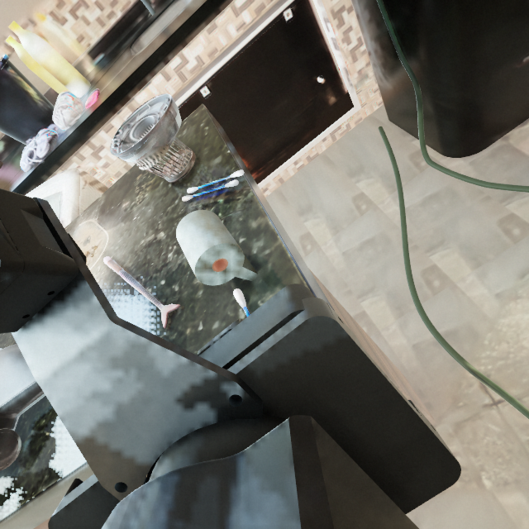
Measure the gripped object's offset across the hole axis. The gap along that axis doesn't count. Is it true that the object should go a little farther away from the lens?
Yes
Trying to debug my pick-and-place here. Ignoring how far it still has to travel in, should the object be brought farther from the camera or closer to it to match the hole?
Farther
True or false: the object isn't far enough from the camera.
True
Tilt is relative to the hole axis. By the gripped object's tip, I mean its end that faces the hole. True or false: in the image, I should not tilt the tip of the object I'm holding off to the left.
False
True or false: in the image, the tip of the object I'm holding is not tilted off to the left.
True
